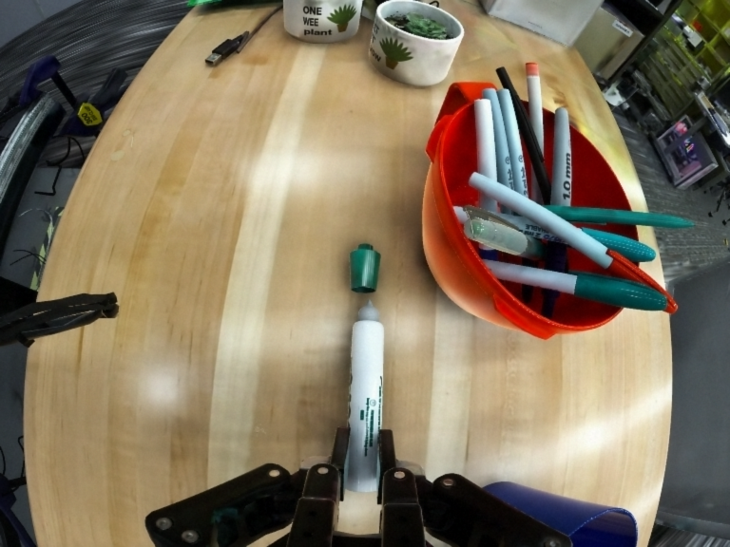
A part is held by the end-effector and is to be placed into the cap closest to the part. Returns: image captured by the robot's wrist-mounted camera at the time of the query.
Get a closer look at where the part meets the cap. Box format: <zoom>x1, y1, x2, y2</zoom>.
<zoom>310, 260, 430, 380</zoom>
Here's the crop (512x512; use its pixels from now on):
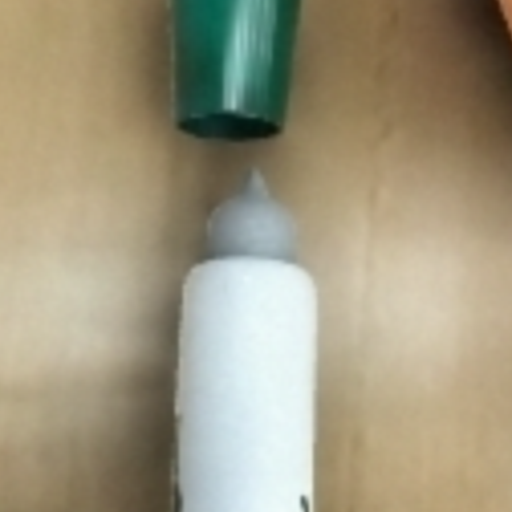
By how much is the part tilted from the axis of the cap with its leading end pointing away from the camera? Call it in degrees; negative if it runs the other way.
+9
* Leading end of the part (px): (254, 169)
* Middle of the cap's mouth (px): (229, 128)
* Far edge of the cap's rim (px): (229, 140)
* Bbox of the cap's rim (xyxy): [178, 114, 280, 140]
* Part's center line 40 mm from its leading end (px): (243, 463)
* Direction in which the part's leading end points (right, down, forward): [0.04, -0.90, 0.44]
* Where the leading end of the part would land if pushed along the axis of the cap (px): (255, 128)
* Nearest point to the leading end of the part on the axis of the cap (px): (228, 168)
